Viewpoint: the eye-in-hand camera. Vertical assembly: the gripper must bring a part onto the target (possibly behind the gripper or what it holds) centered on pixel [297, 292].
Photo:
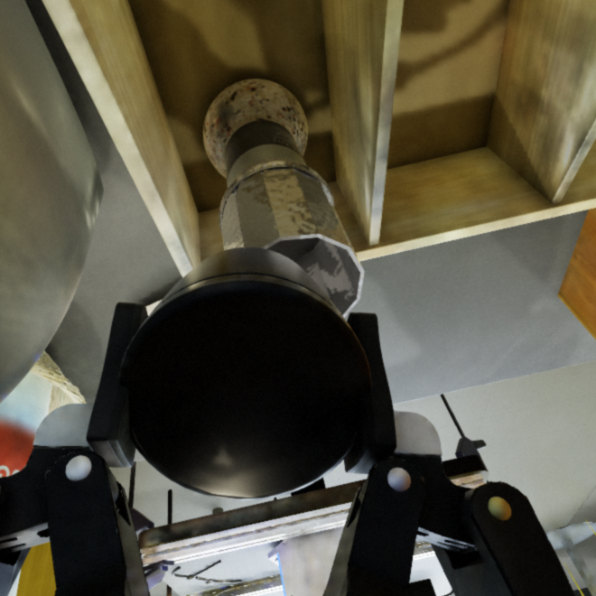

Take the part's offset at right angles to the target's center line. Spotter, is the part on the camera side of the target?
Yes

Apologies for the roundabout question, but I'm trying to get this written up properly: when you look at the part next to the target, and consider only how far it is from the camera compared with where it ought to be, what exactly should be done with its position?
Move it farther from the camera

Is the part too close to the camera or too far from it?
Too close

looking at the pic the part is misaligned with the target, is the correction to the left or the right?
to the right

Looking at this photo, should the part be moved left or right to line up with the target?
It should be moved right.

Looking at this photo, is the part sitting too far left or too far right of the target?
It's sitting too far left.

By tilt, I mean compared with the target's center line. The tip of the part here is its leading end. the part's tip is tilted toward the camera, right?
no
